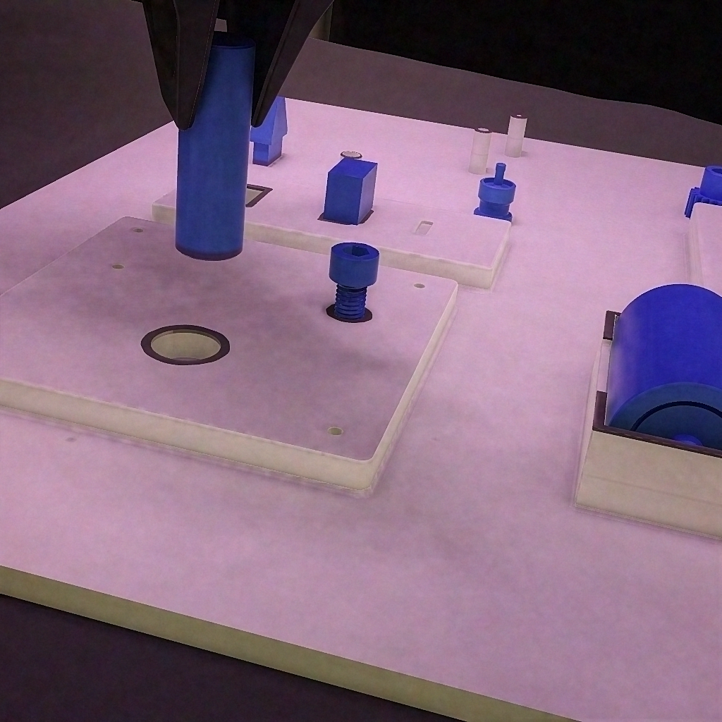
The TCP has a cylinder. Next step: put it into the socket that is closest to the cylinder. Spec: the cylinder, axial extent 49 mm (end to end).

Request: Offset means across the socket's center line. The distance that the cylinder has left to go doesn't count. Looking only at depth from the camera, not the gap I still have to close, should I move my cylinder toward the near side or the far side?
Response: Toward the near side.

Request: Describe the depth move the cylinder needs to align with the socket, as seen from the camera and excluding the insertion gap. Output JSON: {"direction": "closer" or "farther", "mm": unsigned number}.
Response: {"direction": "closer", "mm": 3}
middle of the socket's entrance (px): (186, 344)
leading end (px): (208, 248)
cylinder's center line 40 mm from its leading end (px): (217, 81)
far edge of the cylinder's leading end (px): (209, 235)
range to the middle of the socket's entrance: 25.7 cm
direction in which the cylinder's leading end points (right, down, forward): [-0.12, 0.87, 0.47]
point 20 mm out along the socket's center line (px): (188, 269)
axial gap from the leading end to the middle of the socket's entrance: 24 mm
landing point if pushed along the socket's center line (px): (205, 339)
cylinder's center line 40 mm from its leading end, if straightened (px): (215, 80)
